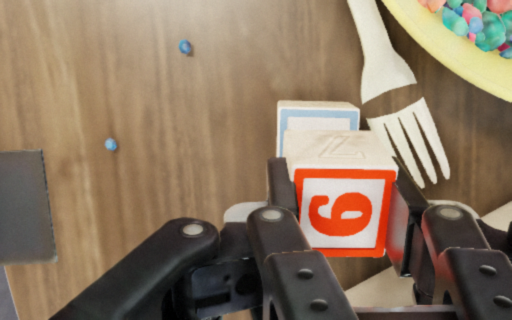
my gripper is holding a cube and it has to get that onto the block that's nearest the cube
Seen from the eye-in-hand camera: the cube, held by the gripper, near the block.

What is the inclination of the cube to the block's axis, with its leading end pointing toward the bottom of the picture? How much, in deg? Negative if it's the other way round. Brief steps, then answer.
Leading end at (325, 170)
30 mm back along its center line: (341, 214)
If it were straight, that would be at (336, 192)
The difference has a component of 22.6 px toward the bottom of the picture
At about 3.4 px/mm, that's 22.6 / 3.4 = 6.6 mm
Its back end leans asin(6.6 / 30) = 13° that way, so its leading end points toward the top of the picture
Final answer: -13
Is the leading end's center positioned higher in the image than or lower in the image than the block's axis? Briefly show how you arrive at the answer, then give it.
Leading end at (325, 170), block at (317, 148)
Gap along the axis ≈ 16.1 mm
Pushed straight on, it lands at (321, 162)
Its miss has a component of 13.2 px toward the bottom of the picture
Scale that way ≈ 2.68 px/mm
Offset = 13.2 / 2.68 = 4.9 mm
Final answer: Lower
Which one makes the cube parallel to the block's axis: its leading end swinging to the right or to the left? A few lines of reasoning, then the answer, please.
Leading end at (325, 170)
30 mm back along its center line: (341, 214)
If it were straight, that would be at (336, 192)
The difference has a component of 5.6 px to the right
At about 3.52 px/mm, that's 5.6 / 3.52 = 1.6 mm
Its back end leans asin(1.6 / 30) = 3° that way, so its leading end points to the left
Final answer: Right
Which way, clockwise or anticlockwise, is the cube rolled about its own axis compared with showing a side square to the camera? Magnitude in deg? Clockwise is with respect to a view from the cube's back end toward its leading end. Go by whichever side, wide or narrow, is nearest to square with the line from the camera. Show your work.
Across its leading end, its midline runs from (280, 170) to (370, 171)
Square to the camera, that would run from (283, 185) to (368, 155)
So it's rolled about 22° clockwise
Final answer: Clockwise, 22°
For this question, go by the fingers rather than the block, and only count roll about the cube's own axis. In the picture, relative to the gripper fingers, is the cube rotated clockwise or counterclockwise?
It's rotated clockwise.
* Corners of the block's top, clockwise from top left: (280, 108), (359, 110), (355, 187), (278, 186)
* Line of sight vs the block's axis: 11°
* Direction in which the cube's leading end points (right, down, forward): [-0.03, -0.40, 0.92]
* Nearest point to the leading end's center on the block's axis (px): (322, 156)
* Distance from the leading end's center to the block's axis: 5.1 mm
